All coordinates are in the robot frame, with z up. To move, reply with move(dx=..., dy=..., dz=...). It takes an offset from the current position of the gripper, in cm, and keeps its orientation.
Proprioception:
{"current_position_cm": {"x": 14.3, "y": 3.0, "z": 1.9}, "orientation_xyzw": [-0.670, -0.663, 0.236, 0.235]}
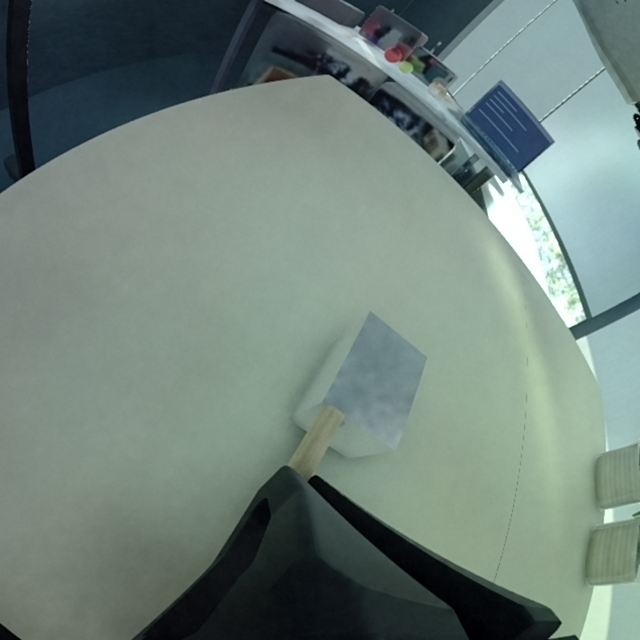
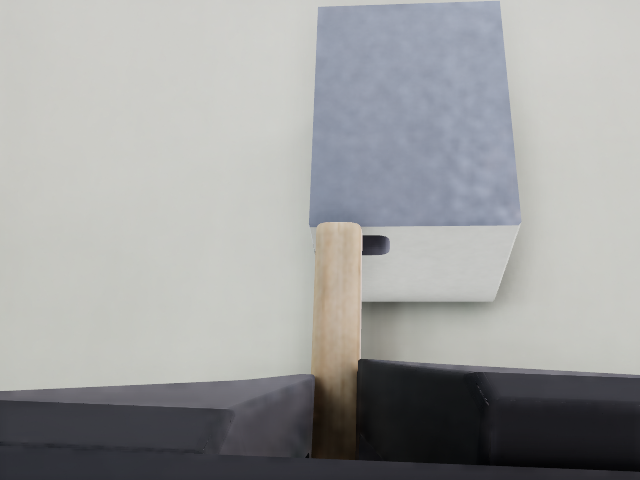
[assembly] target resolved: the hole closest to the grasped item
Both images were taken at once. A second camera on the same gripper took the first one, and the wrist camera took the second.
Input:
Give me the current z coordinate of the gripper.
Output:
1.9
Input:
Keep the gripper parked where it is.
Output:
move(dx=0.0, dy=0.0, dz=0.0)
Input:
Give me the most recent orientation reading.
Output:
[-0.670, -0.663, 0.236, 0.235]
